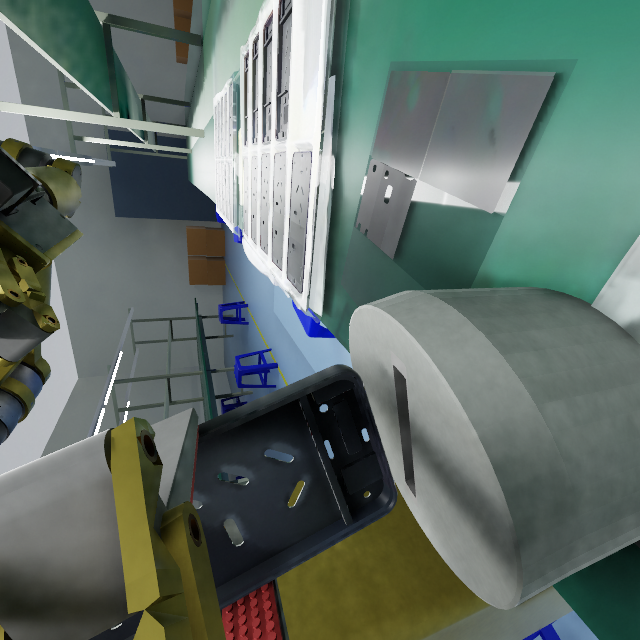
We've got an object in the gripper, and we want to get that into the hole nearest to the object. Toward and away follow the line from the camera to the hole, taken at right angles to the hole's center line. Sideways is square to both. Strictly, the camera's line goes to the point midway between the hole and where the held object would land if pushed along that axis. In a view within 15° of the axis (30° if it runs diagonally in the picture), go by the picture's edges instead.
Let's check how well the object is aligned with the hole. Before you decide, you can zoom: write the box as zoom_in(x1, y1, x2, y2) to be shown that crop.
zoom_in(210, 290, 490, 570)
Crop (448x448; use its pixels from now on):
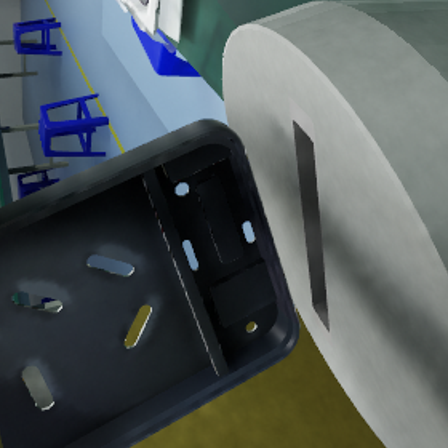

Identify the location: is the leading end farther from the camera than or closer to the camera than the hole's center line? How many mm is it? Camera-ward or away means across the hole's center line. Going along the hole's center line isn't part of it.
Farther, 0.1 mm

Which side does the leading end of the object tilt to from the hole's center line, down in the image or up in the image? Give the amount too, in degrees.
Up, 3.7°

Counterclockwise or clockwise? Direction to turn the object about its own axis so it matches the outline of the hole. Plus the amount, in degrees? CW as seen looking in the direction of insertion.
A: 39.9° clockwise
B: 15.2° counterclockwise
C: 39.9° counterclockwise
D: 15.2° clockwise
D

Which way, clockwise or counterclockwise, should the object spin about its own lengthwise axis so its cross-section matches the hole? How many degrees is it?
Clockwise, 15.2°
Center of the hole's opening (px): [313, 237]
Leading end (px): [268, 232]
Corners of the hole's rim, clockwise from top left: [292, 118], [313, 141], [330, 334], [312, 307]
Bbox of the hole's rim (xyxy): [292, 118, 330, 334]
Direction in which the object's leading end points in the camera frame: [0.90, -0.37, 0.22]
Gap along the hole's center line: 10.8 mm
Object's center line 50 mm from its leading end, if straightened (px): [92, 306]
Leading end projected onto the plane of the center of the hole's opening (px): [303, 217]
